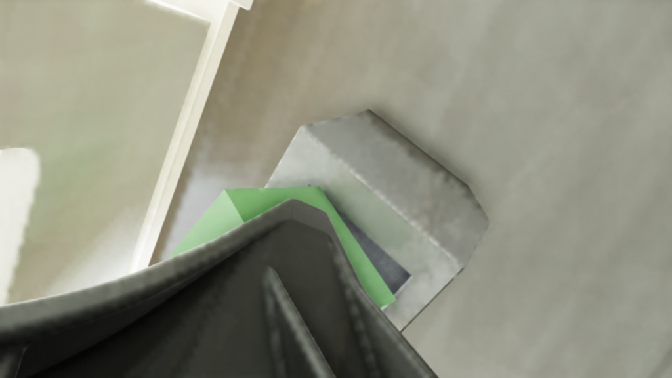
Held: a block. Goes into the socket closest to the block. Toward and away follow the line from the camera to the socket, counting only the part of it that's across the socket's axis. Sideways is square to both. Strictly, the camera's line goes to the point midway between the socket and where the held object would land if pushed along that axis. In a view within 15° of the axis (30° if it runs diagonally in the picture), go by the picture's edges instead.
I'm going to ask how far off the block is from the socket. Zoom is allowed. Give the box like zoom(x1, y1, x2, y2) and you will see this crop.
zoom(200, 70, 490, 360)
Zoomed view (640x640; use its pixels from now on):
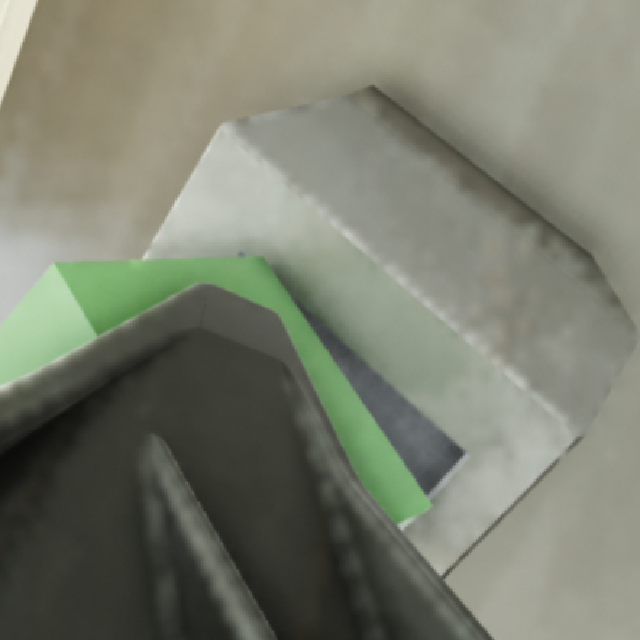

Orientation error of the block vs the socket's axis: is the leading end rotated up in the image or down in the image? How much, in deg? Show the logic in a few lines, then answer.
Leading end at [278, 432]
10 mm back along its center line: [232, 445]
If it were straight, that would be at [239, 463]
The difference has a component of 18.7 px up in the image
At about 8.22 px/mm, that's 18.7 / 8.22 = 2.3 mm
Its back end leans asin(2.3 / 10) = 13° that way, so its leading end points down in the image
Final answer: down, 13°

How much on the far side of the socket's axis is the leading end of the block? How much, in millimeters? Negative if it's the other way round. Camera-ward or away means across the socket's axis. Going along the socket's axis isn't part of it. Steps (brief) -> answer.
Leading end at [278, 432], socket at [299, 419]
Gap along the axis ≈ 5.6 mm
Pushed straight in, it lands at [298, 416]
Its miss has a component of 1.7 px closer to the camera
Scale that way ≈ 5.97 px/mm
Offset = 1.7 / 5.97 = 0.3 mm
Final answer: -0.3

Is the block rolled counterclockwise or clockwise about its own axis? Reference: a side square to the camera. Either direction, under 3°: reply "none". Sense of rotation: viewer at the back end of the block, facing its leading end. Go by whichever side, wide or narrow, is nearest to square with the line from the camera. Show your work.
Across its leading end, its midline runs from [204, 316] to [361, 560]
Square to the camera, that would run from [240, 292] to [319, 579]
So it's rolled about 21° counterclockwise
Final answer: counterclockwise

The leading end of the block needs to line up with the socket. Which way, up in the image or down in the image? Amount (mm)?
down, 0.3 mm

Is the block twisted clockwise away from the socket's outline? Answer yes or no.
Yes

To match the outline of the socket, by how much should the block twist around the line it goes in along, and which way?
Anticlockwise, 8°.

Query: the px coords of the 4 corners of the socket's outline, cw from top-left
[240, 250], [470, 456], [355, 582], [152, 387]

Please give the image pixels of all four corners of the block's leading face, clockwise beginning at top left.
[263, 256], [433, 505], [295, 610], [151, 371]

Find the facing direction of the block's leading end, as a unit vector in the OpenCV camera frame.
[0.55, -0.02, 0.83]

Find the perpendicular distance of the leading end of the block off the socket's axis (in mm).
0.4 mm
